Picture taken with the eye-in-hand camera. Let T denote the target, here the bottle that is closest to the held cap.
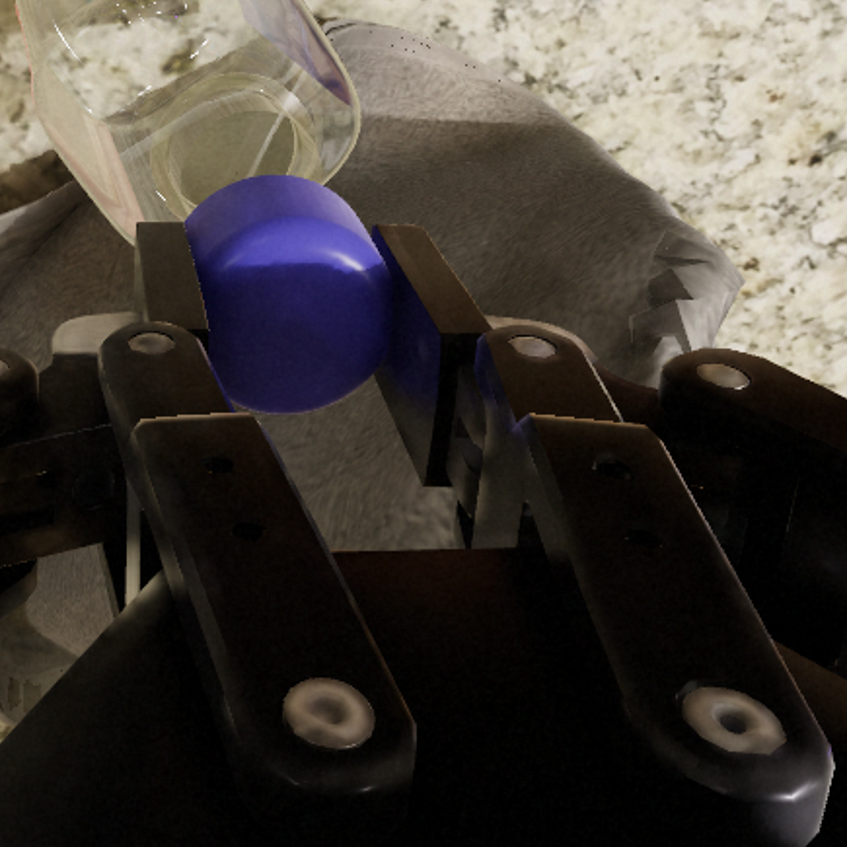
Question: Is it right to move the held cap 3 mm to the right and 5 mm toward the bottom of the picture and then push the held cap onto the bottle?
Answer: Not yet. That move goes the wrong way. Tilt the held cap's tail end 4° to the right, pivoting on its leading end. Move the held cap 3 mm to the right and 5 mm toward the top of the picture. Then guide it straight on.
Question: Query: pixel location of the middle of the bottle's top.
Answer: (251,180)
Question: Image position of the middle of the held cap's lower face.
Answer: (269,268)
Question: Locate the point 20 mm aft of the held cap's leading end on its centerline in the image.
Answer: (294,330)
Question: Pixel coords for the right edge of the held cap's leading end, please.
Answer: (369,267)
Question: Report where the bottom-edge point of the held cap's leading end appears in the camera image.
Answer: (264,358)
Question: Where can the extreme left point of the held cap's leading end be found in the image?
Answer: (167,270)
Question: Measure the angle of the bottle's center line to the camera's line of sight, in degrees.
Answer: 23°
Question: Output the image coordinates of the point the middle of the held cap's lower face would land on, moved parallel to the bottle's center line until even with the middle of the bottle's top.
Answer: (232,207)
